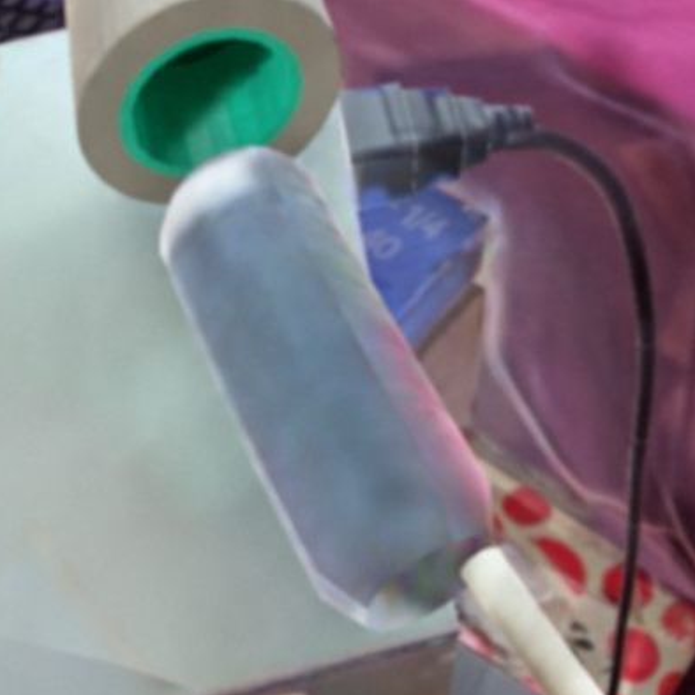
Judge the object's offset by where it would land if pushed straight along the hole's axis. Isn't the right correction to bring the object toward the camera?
Yes

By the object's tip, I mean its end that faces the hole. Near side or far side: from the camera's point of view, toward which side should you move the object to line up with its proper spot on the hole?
Near side

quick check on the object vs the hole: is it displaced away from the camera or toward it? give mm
away from the camera, 4.9 mm

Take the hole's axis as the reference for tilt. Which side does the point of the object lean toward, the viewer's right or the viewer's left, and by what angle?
The viewer's left, 8°

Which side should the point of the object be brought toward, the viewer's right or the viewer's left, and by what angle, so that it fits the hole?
The viewer's right, 8°

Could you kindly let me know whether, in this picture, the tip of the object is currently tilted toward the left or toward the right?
The tip is tilted toward the left.

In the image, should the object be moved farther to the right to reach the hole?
Yes

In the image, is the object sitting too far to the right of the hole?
No
